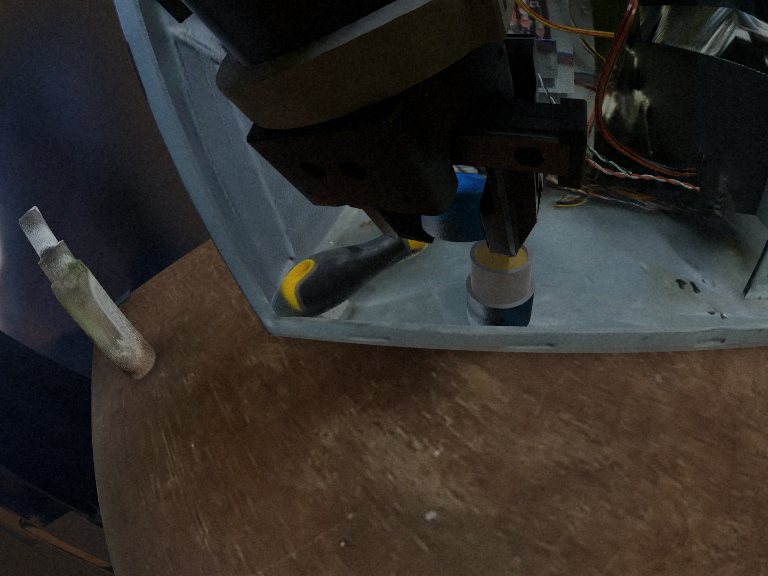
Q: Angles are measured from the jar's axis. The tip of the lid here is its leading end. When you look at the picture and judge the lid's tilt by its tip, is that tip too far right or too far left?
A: The tip is too far left.
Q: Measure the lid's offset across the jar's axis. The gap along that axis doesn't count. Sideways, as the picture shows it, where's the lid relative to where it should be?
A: Too far left
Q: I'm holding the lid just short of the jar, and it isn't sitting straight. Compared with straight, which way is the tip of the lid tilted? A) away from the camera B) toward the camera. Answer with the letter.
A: B
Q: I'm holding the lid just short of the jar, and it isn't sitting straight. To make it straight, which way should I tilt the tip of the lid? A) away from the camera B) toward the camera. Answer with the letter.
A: A
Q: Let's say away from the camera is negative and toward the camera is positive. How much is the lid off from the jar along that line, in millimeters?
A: -5.1 mm
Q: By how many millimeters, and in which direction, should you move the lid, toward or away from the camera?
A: 5.1 mm toward the camera
